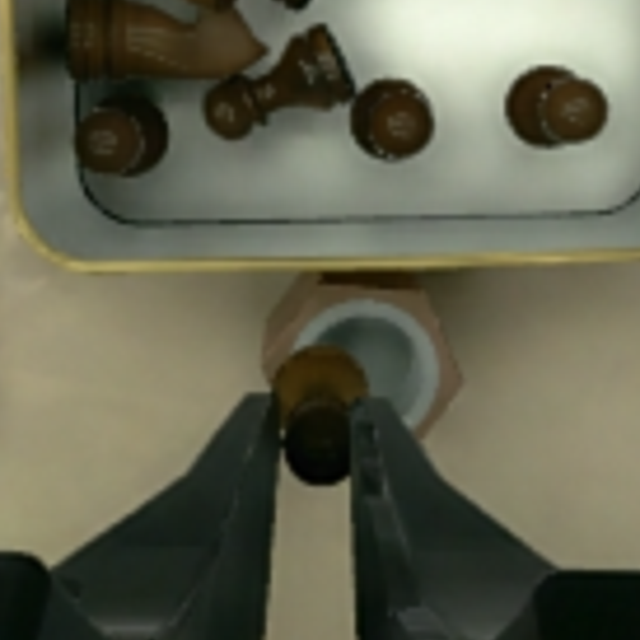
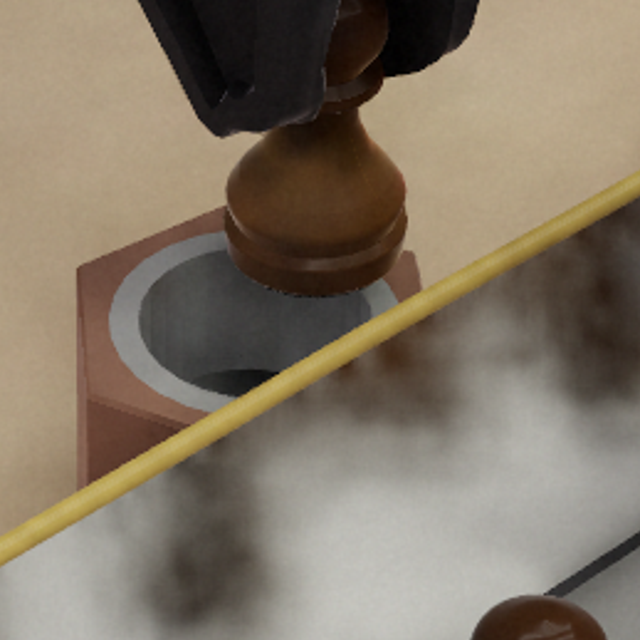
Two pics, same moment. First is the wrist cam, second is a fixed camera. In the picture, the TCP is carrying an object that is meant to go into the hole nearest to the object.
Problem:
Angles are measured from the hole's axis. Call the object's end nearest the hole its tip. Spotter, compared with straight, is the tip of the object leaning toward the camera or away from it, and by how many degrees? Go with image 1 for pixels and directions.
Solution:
Toward the camera, 3°
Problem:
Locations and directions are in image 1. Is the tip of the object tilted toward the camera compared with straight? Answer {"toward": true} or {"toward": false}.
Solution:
{"toward": true}
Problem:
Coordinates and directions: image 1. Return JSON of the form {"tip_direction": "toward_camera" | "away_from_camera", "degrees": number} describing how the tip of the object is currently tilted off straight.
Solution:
{"tip_direction": "toward_camera", "degrees": 3}
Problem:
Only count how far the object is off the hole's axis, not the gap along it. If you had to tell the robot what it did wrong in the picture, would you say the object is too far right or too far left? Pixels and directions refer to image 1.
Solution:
I'd say it's too far left.
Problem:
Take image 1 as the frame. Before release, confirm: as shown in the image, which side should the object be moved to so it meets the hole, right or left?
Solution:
Right
